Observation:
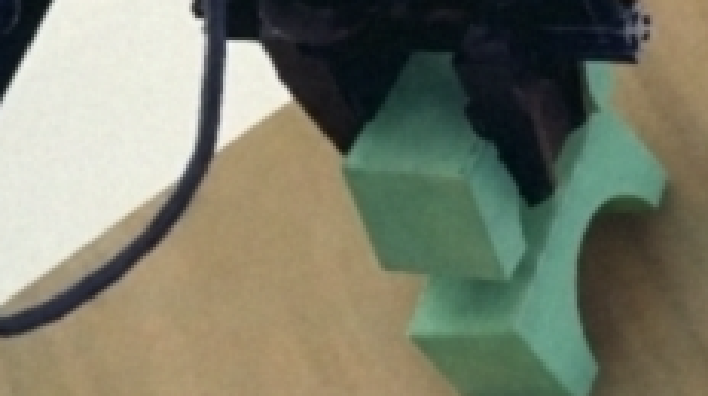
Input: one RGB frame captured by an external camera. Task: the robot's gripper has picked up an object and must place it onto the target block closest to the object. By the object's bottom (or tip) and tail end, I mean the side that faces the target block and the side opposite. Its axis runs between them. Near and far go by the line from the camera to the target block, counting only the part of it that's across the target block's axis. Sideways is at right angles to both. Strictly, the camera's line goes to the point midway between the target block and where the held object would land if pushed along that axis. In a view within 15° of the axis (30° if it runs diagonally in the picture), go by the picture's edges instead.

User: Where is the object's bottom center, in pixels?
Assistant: (501, 176)

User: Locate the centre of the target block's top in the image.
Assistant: (502, 213)

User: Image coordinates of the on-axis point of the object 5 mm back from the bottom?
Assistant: (494, 159)

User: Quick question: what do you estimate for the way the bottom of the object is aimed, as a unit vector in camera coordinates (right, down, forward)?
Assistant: [0.27, 0.73, 0.63]

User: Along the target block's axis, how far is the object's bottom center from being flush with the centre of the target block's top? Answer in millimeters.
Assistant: 8 mm

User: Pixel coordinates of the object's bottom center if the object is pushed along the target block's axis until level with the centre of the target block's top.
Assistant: (520, 198)

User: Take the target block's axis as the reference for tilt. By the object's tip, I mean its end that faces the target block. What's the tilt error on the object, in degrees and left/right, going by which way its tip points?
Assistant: 14.5° left

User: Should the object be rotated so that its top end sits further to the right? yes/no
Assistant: no

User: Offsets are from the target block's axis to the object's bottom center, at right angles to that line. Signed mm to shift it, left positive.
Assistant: 5 mm

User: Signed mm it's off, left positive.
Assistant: -5 mm
